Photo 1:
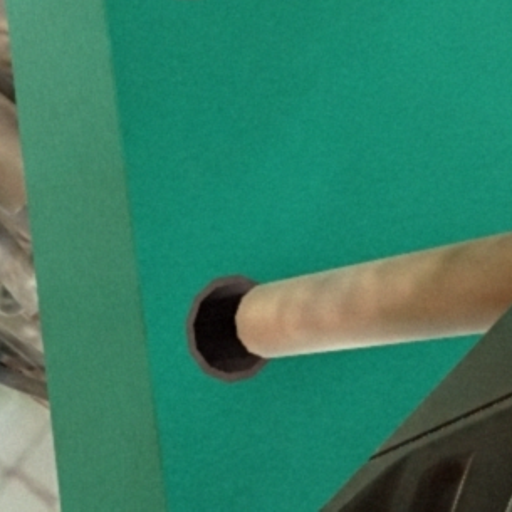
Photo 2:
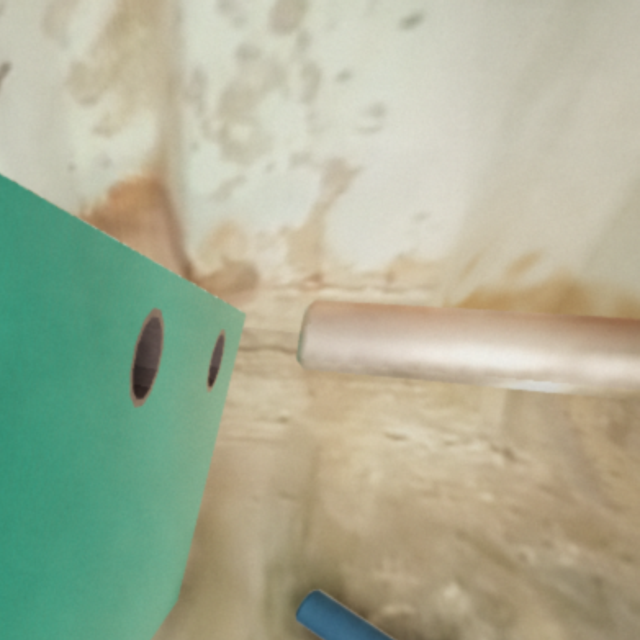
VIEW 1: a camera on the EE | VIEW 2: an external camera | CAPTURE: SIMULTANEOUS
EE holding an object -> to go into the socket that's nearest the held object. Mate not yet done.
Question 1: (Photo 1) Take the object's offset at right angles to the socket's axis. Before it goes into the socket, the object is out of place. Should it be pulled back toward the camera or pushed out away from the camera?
Pushed out
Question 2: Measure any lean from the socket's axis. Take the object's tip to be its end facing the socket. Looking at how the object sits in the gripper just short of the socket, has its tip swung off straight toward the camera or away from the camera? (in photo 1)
Its tip has swung 6° away from the camera.
